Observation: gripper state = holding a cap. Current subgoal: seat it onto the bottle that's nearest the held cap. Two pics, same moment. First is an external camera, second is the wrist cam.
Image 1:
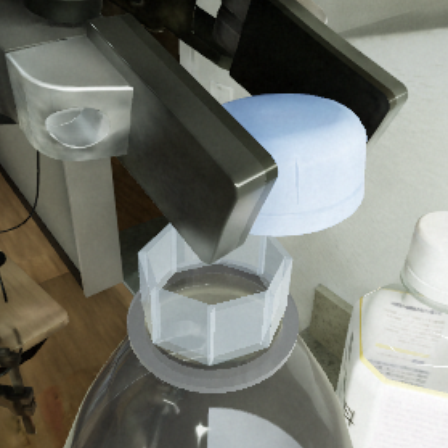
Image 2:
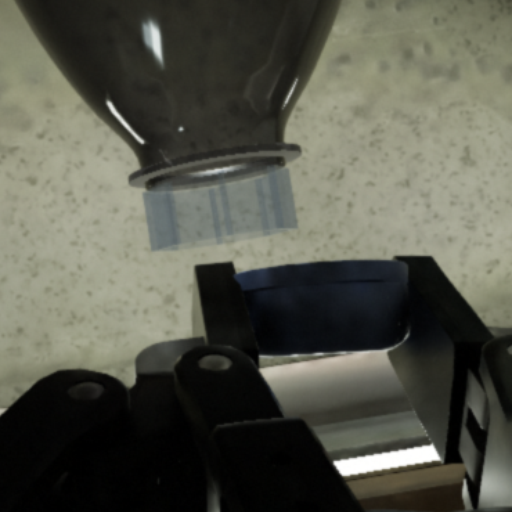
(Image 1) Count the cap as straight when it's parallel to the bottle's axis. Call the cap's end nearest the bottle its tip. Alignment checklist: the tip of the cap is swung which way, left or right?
right
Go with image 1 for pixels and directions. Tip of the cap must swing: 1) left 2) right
1
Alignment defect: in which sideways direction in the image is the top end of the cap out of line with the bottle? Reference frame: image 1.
Left
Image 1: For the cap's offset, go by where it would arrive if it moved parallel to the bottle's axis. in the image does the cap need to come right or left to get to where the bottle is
left
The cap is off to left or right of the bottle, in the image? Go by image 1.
Right
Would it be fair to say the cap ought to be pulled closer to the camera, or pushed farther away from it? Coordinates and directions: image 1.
pulled
